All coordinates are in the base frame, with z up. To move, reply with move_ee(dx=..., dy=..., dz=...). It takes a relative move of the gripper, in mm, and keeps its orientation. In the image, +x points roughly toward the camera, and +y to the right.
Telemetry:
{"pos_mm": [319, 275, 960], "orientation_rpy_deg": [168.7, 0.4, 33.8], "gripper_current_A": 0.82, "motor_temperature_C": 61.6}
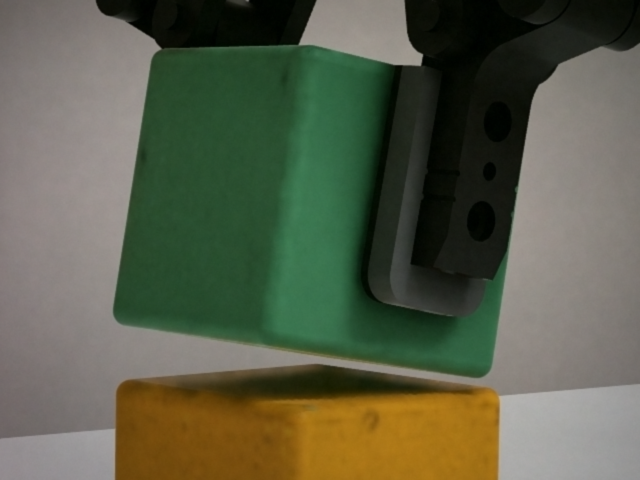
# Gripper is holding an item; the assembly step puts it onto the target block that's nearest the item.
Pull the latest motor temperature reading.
61.6 C
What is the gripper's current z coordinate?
960
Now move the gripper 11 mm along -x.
move_ee(dx=-11, dy=0, dz=0)
